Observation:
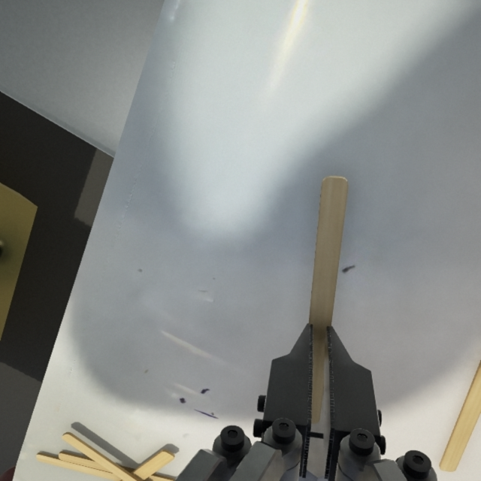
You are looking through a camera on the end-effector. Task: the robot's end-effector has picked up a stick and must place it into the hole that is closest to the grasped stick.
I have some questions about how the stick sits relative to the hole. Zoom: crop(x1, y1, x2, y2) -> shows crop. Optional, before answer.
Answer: crop(270, 360, 370, 460)
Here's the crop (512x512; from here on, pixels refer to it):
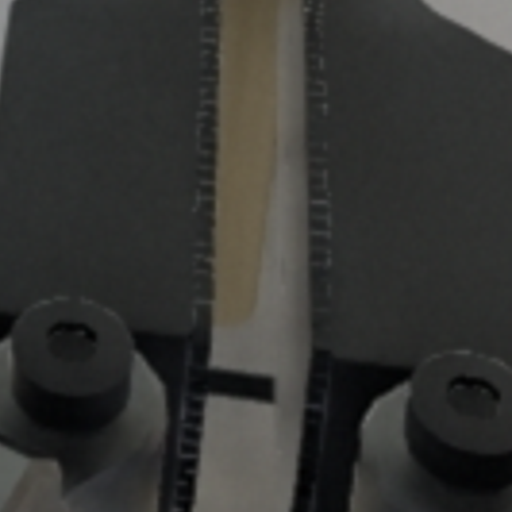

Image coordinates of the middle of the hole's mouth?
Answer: (252, 387)

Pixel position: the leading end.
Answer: (202, 315)

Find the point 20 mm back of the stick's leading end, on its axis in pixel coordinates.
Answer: (220, 143)

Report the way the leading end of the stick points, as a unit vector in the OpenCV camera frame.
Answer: [-0.01, 0.89, 0.46]

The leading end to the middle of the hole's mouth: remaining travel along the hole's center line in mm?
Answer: 7.7 mm

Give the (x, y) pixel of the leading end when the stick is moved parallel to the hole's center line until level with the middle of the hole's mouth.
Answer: (195, 371)

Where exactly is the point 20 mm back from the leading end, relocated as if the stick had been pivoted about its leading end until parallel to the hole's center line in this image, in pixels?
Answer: (221, 159)

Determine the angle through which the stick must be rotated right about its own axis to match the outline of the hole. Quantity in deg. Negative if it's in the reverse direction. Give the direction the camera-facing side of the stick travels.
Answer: -1.5

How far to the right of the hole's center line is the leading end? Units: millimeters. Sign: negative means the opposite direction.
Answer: -5.0

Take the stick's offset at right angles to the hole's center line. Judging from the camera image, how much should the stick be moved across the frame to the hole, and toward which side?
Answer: 5.0 mm toward the right

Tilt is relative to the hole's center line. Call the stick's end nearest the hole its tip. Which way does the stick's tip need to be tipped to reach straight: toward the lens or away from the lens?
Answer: Away from the lens, by 4.9°.

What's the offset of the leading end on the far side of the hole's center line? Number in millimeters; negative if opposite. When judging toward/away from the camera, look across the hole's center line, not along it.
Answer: 0.3

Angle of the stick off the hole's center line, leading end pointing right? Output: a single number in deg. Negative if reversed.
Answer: 0.7
